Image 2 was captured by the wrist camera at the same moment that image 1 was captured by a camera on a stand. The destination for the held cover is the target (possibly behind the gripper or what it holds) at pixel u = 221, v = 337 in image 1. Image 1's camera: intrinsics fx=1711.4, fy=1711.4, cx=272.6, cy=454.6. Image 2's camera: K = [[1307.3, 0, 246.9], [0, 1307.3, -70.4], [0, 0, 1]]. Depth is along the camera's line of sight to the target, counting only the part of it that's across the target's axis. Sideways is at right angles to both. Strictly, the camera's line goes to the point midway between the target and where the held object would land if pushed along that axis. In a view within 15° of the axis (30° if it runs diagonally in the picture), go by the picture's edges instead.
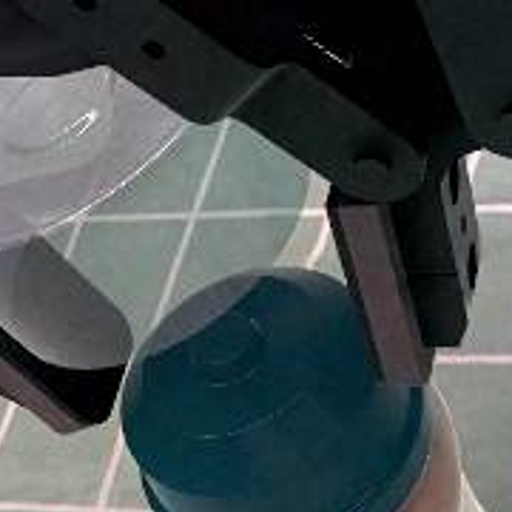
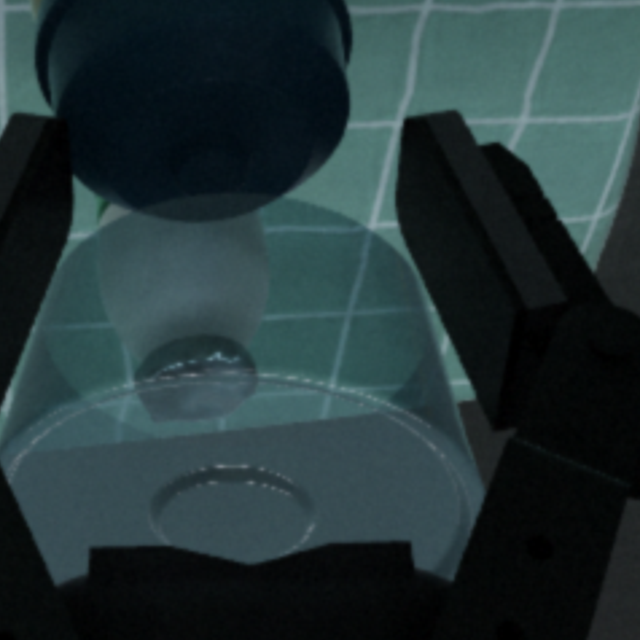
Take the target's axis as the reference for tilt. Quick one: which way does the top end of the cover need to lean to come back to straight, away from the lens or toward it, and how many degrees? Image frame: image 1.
Toward the lens, 8°
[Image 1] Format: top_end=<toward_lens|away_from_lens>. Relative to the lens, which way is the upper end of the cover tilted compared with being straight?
top_end=away_from_lens
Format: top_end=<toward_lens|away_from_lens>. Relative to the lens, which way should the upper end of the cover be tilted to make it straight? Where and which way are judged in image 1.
top_end=toward_lens
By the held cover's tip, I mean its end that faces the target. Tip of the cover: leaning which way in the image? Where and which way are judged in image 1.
Right
